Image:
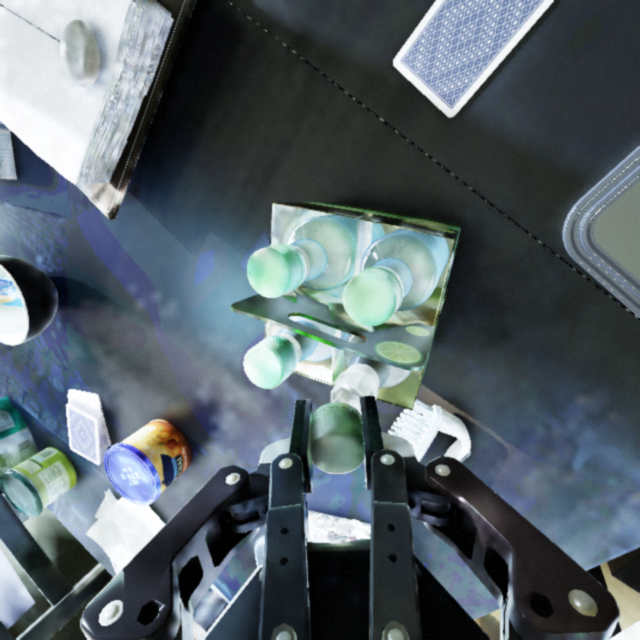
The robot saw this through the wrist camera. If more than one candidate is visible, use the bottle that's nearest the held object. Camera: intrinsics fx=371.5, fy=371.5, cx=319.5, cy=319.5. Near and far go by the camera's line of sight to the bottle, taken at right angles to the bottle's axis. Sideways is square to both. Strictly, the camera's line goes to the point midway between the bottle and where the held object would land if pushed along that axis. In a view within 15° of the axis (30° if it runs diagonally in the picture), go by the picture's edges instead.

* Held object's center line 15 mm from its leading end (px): (337, 445)
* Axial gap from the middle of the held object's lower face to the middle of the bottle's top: 16 mm
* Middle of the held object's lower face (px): (336, 422)
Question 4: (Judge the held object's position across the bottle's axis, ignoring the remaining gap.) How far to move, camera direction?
3 mm toward the camera.
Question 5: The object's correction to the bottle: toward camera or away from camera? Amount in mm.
Toward camera, 3 mm.
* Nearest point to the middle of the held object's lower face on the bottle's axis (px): (337, 418)
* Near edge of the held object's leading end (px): (348, 403)
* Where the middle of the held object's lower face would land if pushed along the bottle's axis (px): (347, 406)
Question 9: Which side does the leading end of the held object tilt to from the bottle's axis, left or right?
Left
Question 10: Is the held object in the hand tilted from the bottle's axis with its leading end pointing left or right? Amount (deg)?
Left, 22°
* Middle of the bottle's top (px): (348, 401)
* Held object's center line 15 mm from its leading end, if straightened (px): (325, 440)
